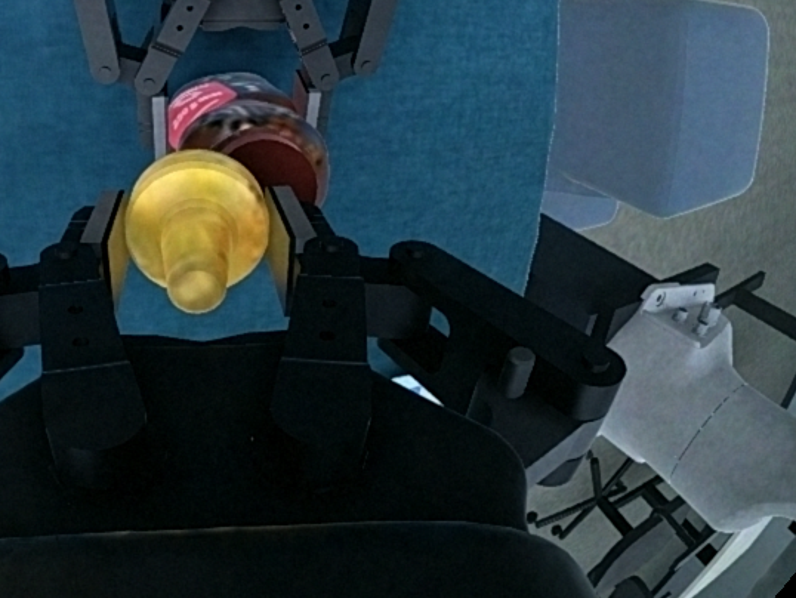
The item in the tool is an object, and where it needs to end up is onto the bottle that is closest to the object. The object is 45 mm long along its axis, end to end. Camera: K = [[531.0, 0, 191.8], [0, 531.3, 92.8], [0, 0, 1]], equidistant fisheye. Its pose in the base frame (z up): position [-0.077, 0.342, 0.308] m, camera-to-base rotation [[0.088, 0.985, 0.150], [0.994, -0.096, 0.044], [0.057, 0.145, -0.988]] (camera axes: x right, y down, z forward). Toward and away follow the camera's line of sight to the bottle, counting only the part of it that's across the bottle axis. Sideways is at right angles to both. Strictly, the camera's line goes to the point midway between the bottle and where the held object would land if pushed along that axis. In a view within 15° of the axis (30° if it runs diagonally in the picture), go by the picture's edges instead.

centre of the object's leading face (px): (196, 214)
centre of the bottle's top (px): (264, 192)
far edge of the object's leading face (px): (219, 270)
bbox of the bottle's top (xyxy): [209, 140, 317, 242]
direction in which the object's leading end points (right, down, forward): [0.00, -0.14, 0.99]
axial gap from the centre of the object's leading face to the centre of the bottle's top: 12 mm
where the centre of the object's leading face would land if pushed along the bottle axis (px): (194, 200)
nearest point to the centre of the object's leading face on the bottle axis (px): (271, 205)
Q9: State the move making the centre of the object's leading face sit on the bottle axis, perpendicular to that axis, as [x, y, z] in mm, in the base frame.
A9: [0.2, 23.4, 0.0]
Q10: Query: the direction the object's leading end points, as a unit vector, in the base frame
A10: [0.01, 0.06, -1.00]
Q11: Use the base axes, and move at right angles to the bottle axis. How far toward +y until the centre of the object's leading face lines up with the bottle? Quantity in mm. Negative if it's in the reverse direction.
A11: 23
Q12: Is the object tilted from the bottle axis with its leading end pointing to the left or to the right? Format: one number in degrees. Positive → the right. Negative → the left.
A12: 3
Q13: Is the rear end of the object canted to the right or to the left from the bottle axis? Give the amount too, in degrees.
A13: left, 3°
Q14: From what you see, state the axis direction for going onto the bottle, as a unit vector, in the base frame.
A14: [0.00, 0.00, -1.00]
